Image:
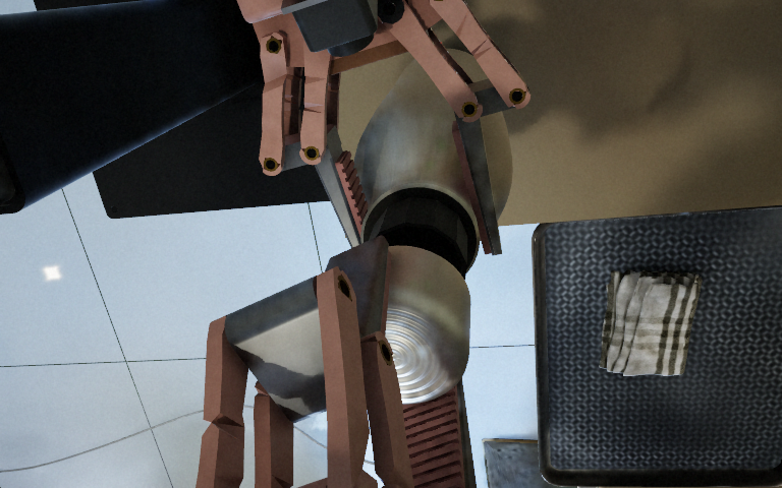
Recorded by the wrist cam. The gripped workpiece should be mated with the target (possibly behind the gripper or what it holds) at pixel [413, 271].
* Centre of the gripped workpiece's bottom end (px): [407, 298]
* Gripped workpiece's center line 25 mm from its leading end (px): [394, 345]
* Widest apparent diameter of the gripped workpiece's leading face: 127 px
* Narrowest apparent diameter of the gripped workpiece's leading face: 98 px
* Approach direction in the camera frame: [0.12, -0.42, 0.90]
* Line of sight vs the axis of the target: 28°
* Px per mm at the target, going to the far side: 2.3
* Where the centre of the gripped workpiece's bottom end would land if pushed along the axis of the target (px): [411, 275]
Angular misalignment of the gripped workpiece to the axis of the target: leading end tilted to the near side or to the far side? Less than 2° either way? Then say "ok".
Near side
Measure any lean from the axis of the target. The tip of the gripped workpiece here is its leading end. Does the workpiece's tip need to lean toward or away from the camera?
It needs to lean away from the camera.
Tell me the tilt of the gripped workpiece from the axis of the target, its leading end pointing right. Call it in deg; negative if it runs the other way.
3
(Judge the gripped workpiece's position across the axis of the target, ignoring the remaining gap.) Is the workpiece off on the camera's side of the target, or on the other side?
the other side
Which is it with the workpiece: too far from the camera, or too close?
Too far from the camera, 1.8 mm.
